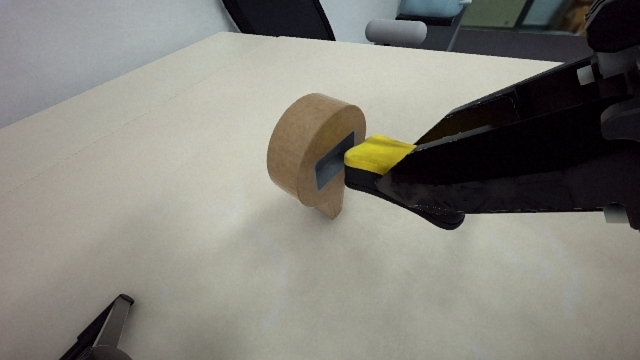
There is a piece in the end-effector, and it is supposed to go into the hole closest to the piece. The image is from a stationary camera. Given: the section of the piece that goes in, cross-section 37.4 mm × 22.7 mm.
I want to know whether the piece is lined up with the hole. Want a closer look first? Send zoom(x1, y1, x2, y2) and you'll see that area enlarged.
zoom(290, 100, 420, 230)
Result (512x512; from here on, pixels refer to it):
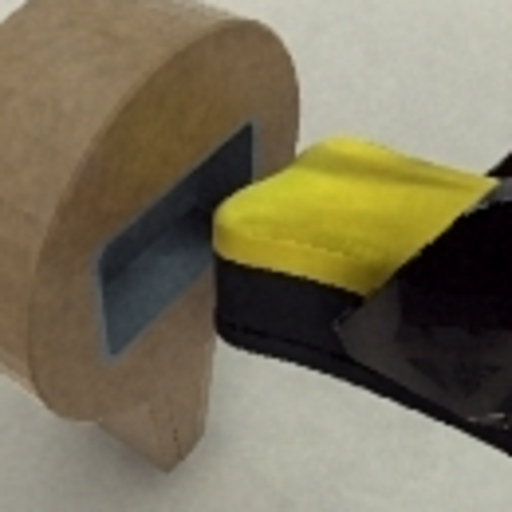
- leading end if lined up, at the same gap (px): (219, 258)
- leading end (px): (263, 229)
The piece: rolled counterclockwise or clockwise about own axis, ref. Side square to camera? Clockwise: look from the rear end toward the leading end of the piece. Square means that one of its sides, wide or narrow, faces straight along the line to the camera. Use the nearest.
counterclockwise
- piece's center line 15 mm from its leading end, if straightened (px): (343, 268)
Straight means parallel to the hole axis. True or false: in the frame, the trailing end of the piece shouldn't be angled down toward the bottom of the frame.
False
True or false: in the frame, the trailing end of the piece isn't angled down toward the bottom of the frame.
True
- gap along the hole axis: 7.2 mm
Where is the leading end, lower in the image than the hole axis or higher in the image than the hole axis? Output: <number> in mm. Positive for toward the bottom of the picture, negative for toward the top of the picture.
-7.3
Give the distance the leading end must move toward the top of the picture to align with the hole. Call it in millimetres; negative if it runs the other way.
-7.3
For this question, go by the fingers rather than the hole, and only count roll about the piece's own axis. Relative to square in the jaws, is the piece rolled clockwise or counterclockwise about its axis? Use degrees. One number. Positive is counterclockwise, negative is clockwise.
-2.8
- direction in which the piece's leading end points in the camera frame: [-0.72, -0.33, 0.61]
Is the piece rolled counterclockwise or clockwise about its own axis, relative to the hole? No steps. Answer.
clockwise
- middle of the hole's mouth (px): (182, 239)
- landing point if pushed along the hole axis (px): (228, 212)
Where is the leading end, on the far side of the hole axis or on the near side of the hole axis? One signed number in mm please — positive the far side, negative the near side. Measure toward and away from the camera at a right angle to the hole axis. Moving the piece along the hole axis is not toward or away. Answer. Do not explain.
10.9
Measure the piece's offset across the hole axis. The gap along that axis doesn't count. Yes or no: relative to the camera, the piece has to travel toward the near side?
Yes
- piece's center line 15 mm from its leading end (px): (343, 255)
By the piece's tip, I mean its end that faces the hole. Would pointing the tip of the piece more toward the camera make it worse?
No
